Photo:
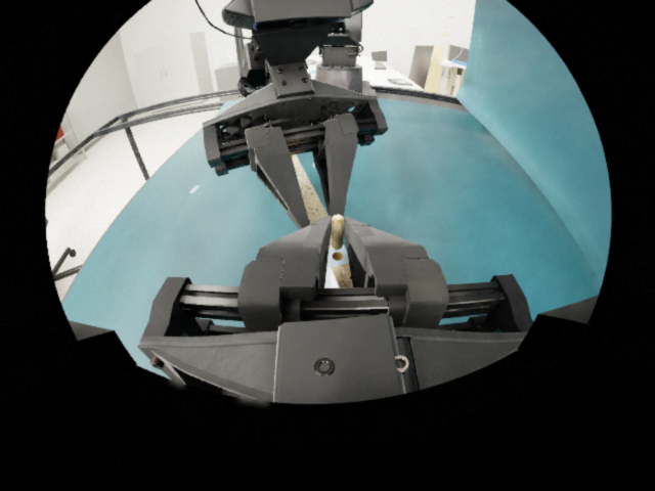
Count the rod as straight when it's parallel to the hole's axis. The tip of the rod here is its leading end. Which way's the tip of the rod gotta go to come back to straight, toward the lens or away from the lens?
Away
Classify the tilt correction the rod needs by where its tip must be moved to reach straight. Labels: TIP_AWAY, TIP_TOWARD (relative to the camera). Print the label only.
TIP_AWAY
